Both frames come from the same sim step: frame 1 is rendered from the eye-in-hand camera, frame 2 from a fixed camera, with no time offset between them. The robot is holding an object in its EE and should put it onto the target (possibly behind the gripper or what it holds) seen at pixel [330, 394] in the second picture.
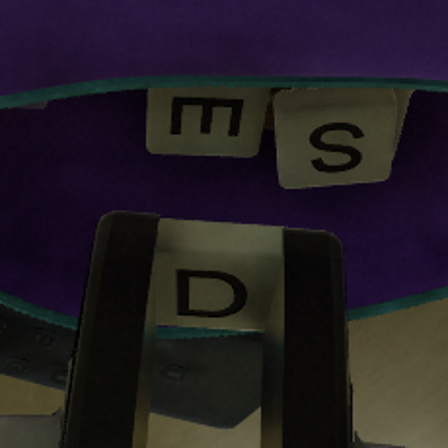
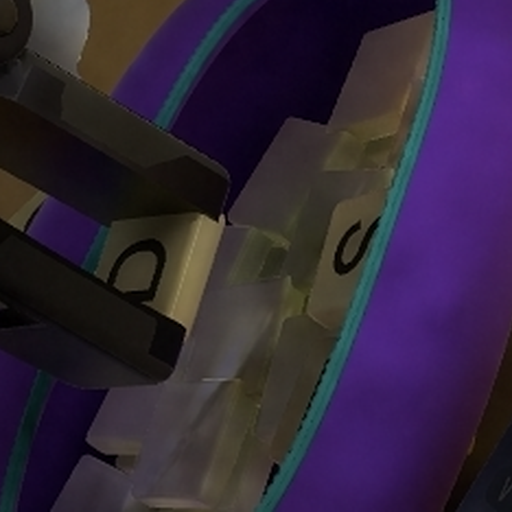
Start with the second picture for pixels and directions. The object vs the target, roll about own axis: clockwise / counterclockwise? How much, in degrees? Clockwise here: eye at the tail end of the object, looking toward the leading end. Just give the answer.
counterclockwise, 2 deg

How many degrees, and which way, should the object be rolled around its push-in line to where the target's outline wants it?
2° clockwise.
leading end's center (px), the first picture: (214,263)
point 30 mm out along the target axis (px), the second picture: (170,285)
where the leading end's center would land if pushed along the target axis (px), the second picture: (323,394)
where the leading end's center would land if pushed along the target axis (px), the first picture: (207,109)

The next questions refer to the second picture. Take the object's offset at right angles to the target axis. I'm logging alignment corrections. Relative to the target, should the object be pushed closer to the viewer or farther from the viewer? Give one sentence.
It should be pushed closer to the viewer.

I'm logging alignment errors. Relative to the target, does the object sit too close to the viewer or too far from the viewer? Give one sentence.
It sits too far from the viewer.

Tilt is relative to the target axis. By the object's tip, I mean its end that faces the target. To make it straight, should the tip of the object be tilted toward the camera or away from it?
The tip should be tilted 4° toward the camera.

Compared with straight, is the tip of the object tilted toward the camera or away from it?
The tip is tilted 4° away from the camera.
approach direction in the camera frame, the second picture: [0.66, 0.52, 0.54]
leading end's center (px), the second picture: (162,285)

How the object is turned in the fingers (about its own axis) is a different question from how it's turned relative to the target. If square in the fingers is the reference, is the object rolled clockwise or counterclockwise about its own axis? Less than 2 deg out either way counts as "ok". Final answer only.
ok
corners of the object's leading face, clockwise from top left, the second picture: (138,225), (230,214), (187,349), (95,356)
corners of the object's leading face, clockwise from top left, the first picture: (140,214), (295,225), (278,306), (144,297)
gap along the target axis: 30.0 mm

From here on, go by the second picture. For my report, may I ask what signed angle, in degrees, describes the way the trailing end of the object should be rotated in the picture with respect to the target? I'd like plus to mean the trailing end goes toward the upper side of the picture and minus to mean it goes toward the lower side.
+4°

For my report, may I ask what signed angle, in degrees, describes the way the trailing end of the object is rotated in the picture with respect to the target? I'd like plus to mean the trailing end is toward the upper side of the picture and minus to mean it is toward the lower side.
-4°
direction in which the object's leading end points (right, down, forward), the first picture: [0.04, -0.82, 0.57]
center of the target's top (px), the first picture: (206,116)

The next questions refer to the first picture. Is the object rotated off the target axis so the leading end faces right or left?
right

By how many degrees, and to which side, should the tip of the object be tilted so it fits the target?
5° to the left
